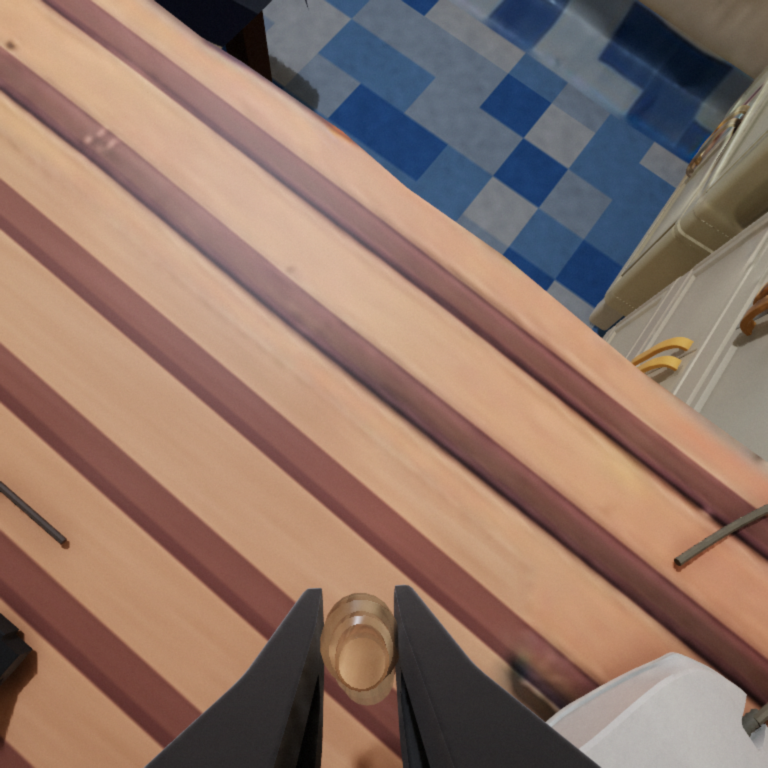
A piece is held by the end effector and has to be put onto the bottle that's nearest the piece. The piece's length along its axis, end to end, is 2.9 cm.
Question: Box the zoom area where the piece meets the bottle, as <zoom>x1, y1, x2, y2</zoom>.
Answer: <zoom>260, 510, 510, 760</zoom>
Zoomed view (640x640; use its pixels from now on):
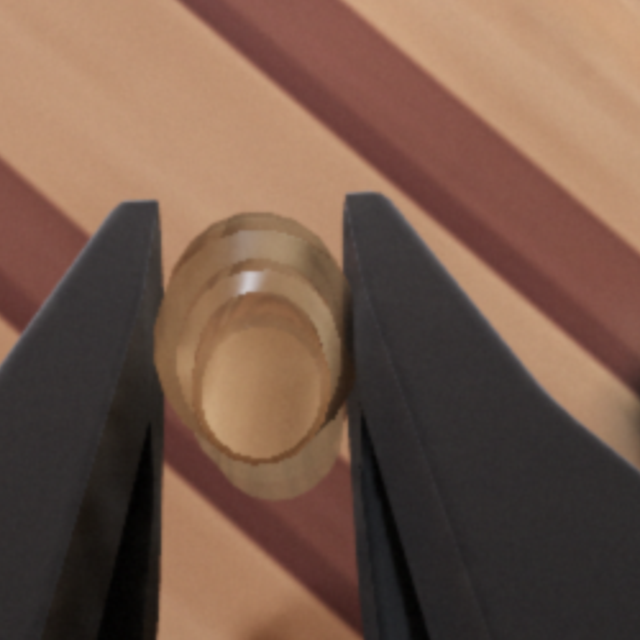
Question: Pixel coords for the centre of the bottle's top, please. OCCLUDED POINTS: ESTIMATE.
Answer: (276, 425)
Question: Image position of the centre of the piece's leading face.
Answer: (256, 309)
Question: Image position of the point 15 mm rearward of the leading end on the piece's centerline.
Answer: (258, 346)
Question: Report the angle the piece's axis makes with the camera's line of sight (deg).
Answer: 8
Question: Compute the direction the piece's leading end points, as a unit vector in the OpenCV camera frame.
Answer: [-0.05, 0.26, 0.96]
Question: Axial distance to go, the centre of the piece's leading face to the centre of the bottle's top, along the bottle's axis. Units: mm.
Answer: Unclear from nearly end-on: probably 3 to 17 mm. A side view would settle it.
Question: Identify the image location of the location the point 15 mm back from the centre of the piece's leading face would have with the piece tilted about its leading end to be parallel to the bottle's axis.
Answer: (266, 352)
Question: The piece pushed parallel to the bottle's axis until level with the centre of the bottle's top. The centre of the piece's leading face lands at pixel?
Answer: (253, 297)
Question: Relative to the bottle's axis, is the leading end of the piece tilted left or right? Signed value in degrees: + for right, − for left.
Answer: 2
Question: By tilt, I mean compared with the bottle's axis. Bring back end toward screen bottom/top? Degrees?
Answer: Toward screen bottom, 2°
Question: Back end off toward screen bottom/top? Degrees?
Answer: Toward screen top, 2°
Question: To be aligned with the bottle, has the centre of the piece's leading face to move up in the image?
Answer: No
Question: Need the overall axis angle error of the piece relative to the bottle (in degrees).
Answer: 3
